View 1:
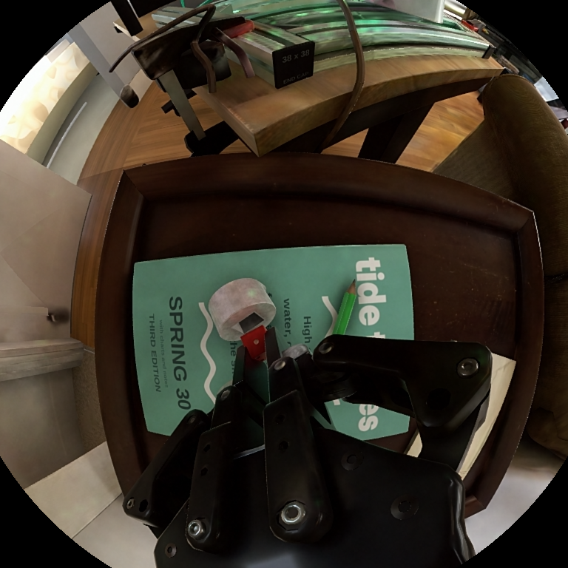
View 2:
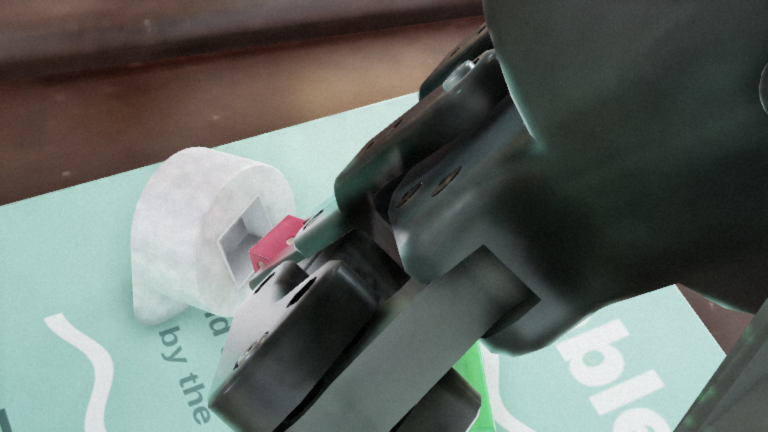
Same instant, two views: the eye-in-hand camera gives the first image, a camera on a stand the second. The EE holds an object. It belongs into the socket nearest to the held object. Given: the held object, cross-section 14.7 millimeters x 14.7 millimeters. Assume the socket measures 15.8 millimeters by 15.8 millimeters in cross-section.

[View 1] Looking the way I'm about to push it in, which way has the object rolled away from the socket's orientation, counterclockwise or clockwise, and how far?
Clockwise, 6°.

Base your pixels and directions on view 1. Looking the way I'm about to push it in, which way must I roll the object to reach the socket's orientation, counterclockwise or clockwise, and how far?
Counterclockwise, 6°.

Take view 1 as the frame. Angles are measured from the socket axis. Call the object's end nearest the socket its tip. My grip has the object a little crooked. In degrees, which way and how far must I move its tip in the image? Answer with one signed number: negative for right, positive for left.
3°

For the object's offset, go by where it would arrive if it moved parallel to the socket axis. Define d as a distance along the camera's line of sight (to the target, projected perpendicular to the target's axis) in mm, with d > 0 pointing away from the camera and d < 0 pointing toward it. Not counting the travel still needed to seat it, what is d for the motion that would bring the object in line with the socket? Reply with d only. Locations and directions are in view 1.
-2

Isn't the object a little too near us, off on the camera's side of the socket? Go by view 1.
No
